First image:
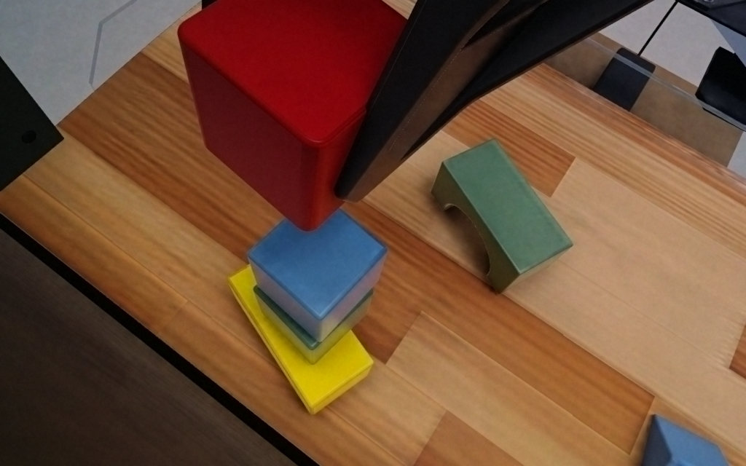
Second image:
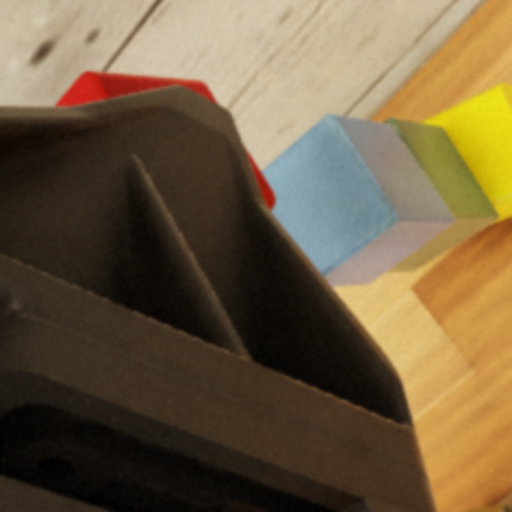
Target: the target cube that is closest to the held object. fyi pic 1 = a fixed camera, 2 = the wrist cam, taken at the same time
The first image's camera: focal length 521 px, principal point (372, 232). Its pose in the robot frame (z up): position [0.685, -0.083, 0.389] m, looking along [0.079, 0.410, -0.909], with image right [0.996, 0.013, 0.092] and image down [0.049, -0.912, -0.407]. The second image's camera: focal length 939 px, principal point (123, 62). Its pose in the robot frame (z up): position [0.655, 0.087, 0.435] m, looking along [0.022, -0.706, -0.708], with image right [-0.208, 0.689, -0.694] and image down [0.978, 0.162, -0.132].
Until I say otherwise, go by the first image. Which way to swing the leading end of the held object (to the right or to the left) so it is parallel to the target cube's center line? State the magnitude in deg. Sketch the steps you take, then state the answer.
Leading end at (304, 144)
20 mm back along its center line: (309, 77)
If it were straight, that would be at (301, 77)
The difference has a component of 7.8 px to the right
At about 6.03 px/mm, that's 7.8 / 6.03 = 1.3 mm
Its rear end leans asin(1.3 / 20) = 4° that way, so its leading end points to the left
Answer: right, 4 deg
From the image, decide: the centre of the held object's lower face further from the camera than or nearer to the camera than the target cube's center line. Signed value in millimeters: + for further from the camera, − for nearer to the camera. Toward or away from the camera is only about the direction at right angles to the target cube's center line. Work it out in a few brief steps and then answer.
The first image: leading end at (304, 144), target cube at (318, 250)
The second image: leading end at (191, 184), target cube at (314, 200)
Let g be the gap along the axis, d the offset away from the first image's camera, and s the offset to the right in the first image
s ≈ -2.5 mm
In the first image it looks 21.4 mm out along the axis: 0.38 g + 0.93 d + 0.02 s = 21.4
In the second image it looks 22.7 mm out along the axis: 0.54 g - 0.83 d + 0.12 s = 22.7
Solving: g = 47.9 mm, d = 3.5 mm
Answer: 3.5
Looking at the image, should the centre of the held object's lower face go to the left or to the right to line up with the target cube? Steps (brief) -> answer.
Leading end at (304, 144), target cube at (318, 250)
Gap along the axis ≈ 48.1 mm
Pushed straight on, it lands at (309, 239)
Its miss has a component of 8.7 px to the left
Scale that way ≈ 3.53 px/mm
Offset = 8.7 / 3.53 = 2.5 mm
Answer: right
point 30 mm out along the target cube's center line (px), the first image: (317, 201)
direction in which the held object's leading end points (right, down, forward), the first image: [-0.16, 0.41, 0.90]
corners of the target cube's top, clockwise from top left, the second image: (242, 185), (327, 110), (397, 217), (302, 291)
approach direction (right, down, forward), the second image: [0.69, 0.13, 0.71]
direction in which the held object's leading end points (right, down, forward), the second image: [0.70, 0.07, 0.71]
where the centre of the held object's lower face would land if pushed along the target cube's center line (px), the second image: (330, 192)
